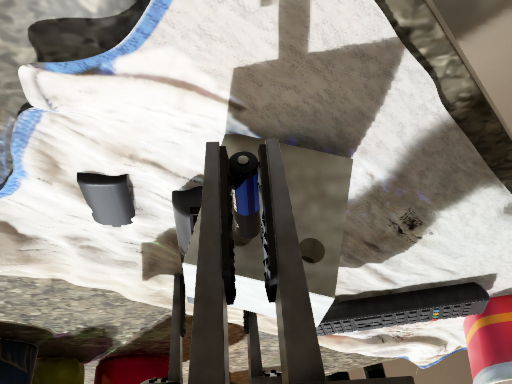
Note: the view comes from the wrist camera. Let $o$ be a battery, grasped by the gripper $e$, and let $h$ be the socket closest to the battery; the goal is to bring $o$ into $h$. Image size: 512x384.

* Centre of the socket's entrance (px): [239, 233]
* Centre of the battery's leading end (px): [248, 229]
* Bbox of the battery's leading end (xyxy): [235, 218, 261, 240]
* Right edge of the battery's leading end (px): [261, 229]
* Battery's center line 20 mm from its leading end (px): [246, 201]
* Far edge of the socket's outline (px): [240, 221]
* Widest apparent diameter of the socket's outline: 27 px
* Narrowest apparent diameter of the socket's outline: 24 px
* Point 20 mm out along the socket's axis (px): [241, 209]
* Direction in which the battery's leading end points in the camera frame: [0.03, 0.58, 0.81]
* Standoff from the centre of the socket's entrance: 7 mm

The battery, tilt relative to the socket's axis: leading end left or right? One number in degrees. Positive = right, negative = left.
+6

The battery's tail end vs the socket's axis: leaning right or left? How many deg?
6° left

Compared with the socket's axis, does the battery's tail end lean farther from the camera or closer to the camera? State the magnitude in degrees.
3° farther

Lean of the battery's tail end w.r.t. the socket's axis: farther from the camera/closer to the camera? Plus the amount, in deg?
3° farther

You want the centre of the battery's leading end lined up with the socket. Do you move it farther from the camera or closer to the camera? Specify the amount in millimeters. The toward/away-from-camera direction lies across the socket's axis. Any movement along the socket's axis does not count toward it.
1 mm farther

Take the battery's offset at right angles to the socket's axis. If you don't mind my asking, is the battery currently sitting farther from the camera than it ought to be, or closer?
closer

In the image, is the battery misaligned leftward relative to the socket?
No

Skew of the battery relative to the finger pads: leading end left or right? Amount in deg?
1° right
